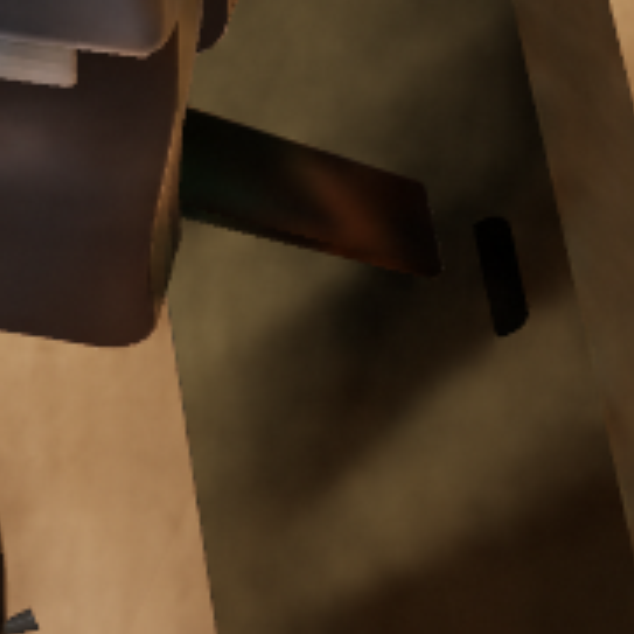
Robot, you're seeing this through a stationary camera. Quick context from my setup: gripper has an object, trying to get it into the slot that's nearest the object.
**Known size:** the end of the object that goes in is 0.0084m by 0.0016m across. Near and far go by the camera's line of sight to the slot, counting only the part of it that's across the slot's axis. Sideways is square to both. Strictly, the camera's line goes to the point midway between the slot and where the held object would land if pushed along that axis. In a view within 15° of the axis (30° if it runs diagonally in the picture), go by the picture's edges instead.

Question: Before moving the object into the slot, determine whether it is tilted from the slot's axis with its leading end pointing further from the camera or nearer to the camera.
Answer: Nearer
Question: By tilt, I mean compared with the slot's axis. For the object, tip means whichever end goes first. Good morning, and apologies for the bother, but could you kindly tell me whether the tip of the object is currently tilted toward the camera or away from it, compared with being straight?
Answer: Toward
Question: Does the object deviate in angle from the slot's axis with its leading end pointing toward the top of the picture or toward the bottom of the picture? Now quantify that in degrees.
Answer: 4 degrees up
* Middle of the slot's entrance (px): (501, 273)
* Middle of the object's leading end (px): (432, 230)
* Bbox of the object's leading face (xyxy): [416, 183, 447, 280]
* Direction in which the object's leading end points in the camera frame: [0.72, 0.07, 0.69]
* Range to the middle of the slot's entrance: 13.6 cm
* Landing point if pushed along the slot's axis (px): (488, 252)
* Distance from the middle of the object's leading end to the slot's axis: 2.3 mm
